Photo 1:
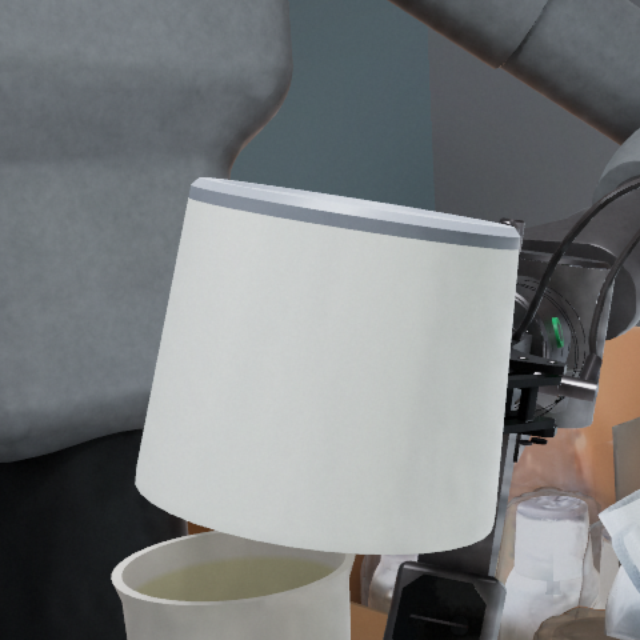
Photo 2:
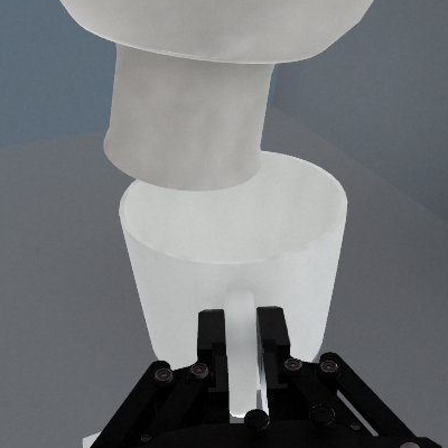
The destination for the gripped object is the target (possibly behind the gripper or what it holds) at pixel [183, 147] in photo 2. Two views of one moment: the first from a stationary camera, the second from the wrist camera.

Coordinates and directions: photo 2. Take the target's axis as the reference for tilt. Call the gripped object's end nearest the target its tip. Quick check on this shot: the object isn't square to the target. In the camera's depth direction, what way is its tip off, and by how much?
Away from the camera, 3°

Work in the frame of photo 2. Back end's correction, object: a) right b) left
b

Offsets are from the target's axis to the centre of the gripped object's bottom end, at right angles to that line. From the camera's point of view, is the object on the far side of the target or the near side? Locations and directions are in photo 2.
The near side

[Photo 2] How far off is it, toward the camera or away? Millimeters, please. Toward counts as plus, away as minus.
+2.8 mm

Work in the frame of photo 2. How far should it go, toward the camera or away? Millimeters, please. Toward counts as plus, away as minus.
-2.8 mm

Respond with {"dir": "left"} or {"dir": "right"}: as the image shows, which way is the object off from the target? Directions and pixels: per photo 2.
{"dir": "right"}

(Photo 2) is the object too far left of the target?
no
